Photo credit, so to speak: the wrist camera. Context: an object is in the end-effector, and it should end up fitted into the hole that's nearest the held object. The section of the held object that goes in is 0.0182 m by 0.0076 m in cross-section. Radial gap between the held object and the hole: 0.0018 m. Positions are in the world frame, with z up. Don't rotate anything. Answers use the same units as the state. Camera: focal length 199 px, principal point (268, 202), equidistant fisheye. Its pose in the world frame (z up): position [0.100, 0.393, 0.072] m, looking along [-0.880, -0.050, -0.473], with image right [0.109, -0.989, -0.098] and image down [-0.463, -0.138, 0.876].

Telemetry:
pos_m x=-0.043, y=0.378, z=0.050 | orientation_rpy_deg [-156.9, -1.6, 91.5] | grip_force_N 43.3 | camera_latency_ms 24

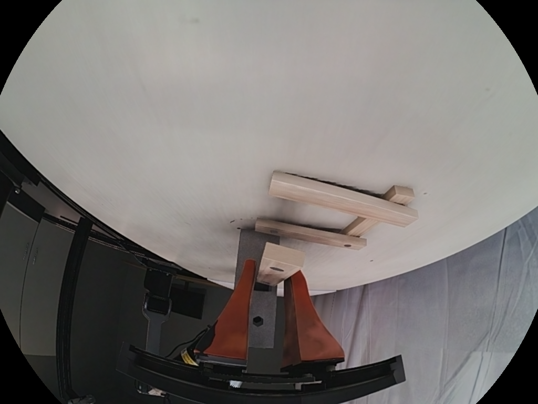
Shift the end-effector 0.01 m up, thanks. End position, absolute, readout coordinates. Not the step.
x=-0.043, y=0.378, z=0.060
